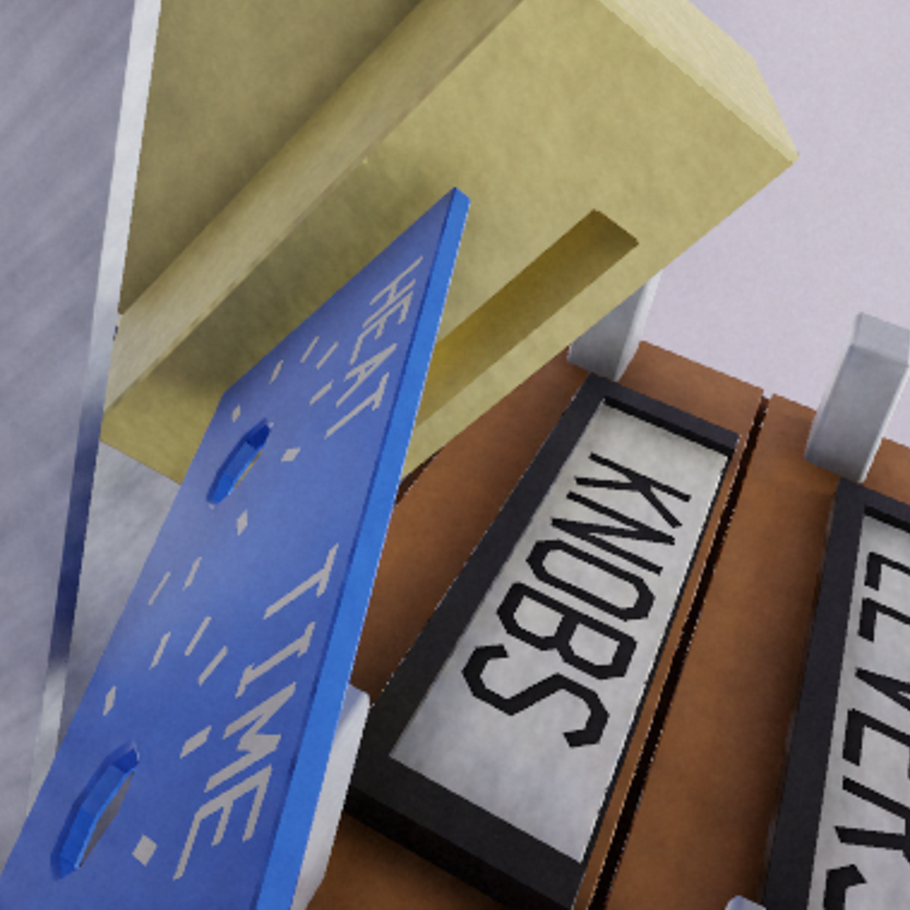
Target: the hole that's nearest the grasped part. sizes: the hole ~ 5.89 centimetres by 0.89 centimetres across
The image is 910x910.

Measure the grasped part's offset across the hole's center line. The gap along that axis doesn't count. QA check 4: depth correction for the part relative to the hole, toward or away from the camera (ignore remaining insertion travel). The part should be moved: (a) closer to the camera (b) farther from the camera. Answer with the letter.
b
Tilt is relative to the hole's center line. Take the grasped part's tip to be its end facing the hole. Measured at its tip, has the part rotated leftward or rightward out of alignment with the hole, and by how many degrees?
Rightward, 9°
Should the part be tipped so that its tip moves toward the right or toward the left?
Its tip should move toward the left.
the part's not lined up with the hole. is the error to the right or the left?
to the left
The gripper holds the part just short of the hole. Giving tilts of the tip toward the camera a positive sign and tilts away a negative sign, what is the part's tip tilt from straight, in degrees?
-2°
